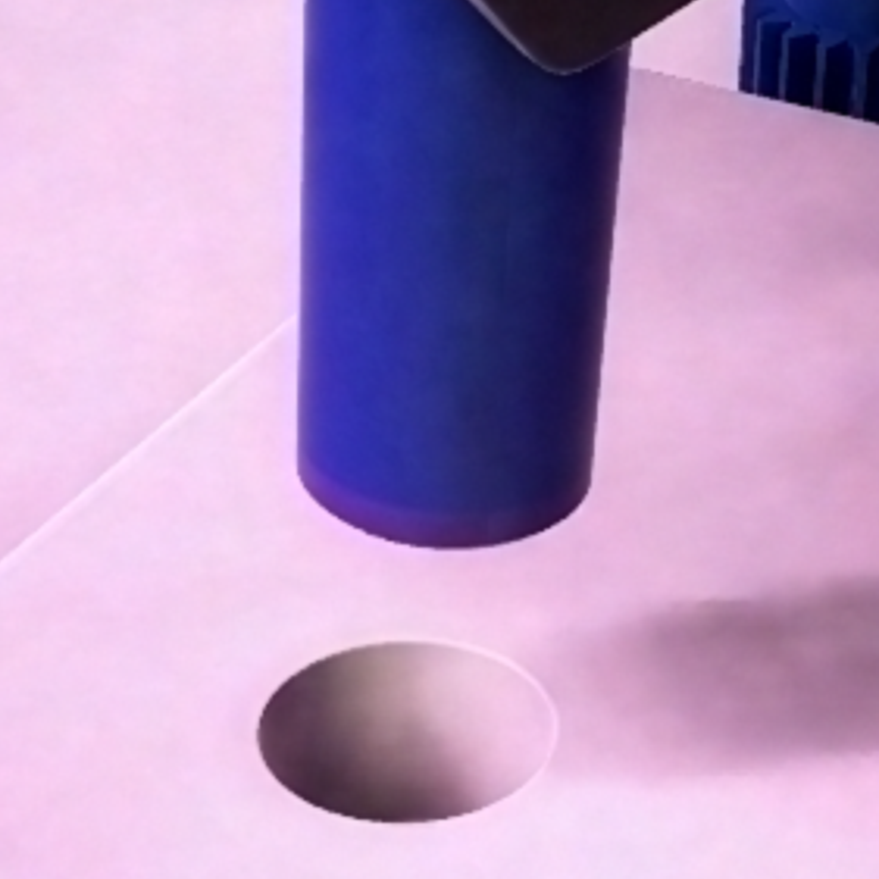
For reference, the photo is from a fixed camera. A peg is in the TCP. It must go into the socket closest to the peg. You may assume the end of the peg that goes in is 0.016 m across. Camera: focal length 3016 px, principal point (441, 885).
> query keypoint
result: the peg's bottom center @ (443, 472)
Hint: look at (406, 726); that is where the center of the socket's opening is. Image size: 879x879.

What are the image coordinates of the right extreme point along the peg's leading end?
(591, 477)
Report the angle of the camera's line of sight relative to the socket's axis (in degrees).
52°
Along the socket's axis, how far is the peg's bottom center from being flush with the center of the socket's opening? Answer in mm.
16.1 mm
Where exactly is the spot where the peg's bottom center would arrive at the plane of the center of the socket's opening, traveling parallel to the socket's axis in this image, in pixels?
(449, 710)
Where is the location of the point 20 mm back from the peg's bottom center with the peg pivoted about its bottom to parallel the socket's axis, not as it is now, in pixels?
(435, 131)
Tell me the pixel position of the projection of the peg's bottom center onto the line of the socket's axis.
(397, 488)
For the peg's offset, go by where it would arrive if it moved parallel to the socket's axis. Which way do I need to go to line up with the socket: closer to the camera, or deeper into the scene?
Closer to the camera.
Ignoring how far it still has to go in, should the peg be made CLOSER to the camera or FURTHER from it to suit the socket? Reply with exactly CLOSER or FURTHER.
CLOSER
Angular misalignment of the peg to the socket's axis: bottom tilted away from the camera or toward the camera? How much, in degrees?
toward, 1°
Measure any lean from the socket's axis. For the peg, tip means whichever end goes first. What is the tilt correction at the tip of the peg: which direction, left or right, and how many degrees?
Right, 4°
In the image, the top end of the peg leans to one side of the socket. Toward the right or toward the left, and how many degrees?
Toward the right, 4°
